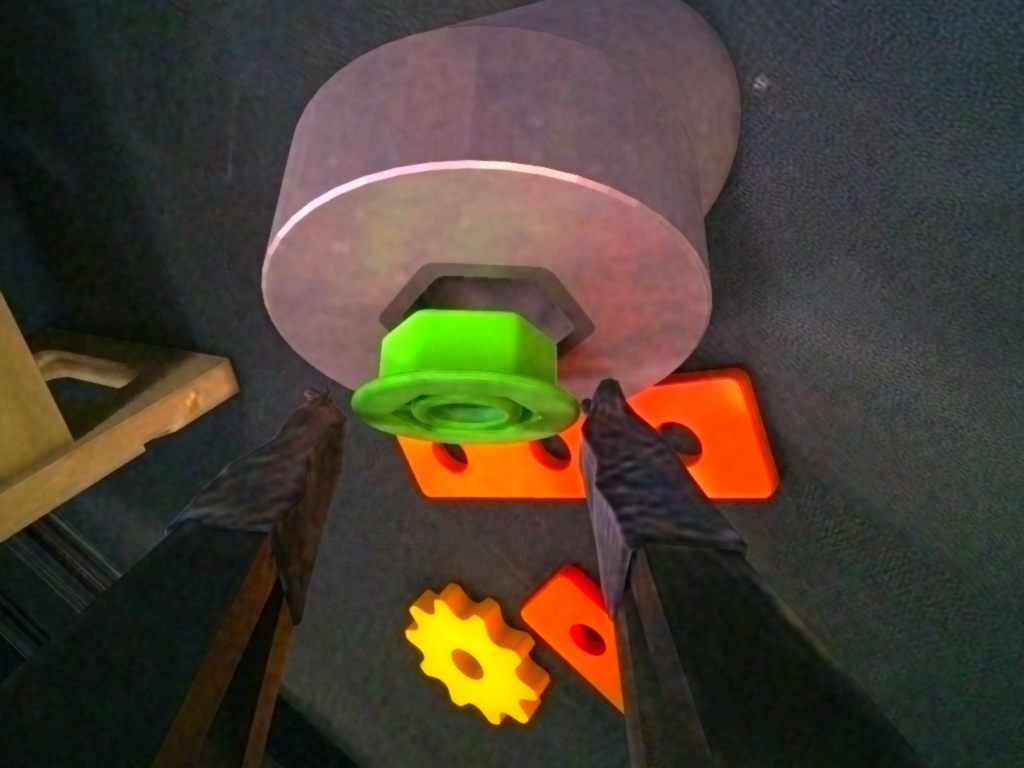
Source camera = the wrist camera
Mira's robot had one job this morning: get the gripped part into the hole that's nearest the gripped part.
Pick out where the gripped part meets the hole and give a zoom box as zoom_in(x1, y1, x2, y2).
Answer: zoom_in(270, 200, 650, 580)
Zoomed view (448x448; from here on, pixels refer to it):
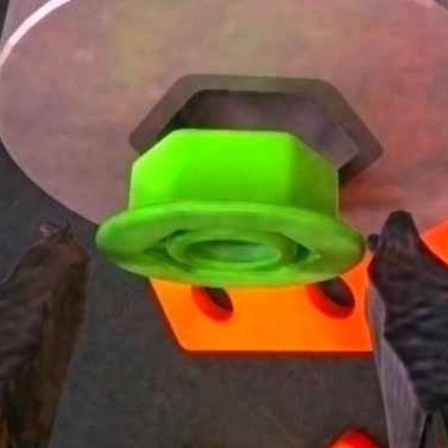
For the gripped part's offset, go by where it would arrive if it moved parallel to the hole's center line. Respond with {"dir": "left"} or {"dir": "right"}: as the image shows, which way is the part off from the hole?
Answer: {"dir": "left"}
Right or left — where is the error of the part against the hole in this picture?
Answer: Left
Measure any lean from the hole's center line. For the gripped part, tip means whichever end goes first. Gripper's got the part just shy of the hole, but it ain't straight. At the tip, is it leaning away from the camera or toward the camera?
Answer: Toward
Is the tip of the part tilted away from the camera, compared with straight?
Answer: No
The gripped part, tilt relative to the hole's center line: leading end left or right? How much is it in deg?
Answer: Left, 1.3°
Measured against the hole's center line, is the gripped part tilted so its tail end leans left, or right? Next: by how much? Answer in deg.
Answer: Right, 1.3°
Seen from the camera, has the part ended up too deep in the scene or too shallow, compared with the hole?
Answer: Too shallow
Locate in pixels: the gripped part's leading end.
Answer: (235, 166)
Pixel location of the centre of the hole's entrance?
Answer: (255, 146)
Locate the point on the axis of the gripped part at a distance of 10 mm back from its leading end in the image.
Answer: (232, 237)
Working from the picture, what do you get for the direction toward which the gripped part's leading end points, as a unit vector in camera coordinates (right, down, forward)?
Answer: [0.02, -0.95, 0.32]
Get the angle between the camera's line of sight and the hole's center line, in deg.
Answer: 56.4°
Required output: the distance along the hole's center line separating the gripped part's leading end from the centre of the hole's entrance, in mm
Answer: 4.4 mm
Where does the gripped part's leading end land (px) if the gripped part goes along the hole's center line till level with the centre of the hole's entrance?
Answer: (237, 138)
